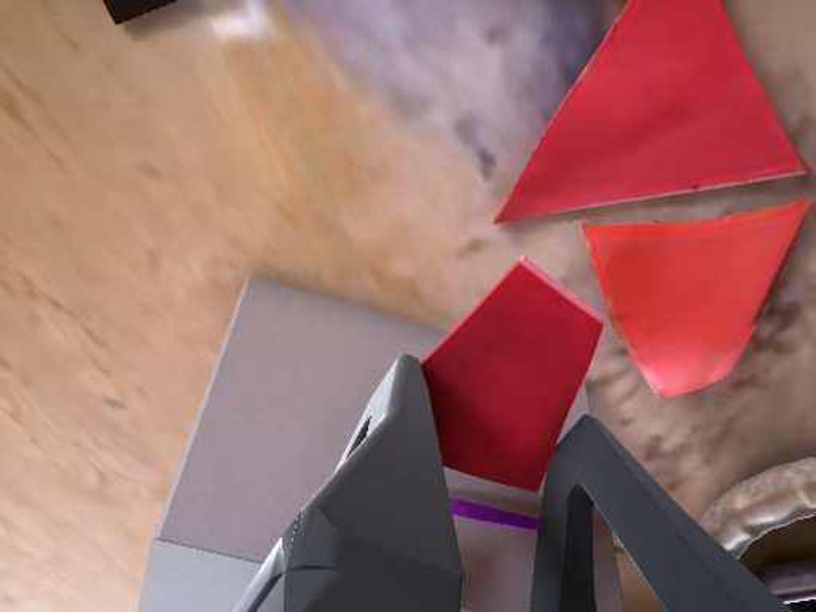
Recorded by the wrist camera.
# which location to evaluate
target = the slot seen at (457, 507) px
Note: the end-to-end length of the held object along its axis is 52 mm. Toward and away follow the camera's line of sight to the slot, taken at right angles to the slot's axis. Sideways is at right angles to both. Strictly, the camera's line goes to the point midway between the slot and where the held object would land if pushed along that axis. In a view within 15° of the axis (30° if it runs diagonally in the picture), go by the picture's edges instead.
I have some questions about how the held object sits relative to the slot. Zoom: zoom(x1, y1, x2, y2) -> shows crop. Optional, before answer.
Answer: zoom(240, 200, 630, 590)
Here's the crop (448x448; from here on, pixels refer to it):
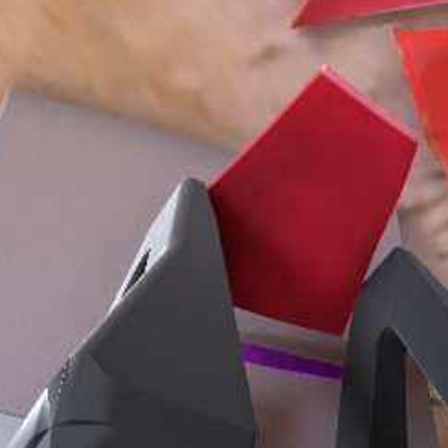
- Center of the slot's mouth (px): (249, 353)
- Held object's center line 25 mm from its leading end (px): (297, 209)
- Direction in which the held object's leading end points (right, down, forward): [-0.39, 0.75, 0.53]
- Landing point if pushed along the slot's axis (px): (213, 356)
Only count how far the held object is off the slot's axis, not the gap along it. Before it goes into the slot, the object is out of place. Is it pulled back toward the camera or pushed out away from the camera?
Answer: Pulled back
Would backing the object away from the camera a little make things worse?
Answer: No
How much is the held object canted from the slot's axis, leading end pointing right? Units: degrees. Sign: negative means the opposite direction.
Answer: -5
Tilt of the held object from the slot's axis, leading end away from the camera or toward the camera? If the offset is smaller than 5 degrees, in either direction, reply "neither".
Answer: neither
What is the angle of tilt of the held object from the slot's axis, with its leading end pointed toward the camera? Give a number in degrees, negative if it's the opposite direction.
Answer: 3
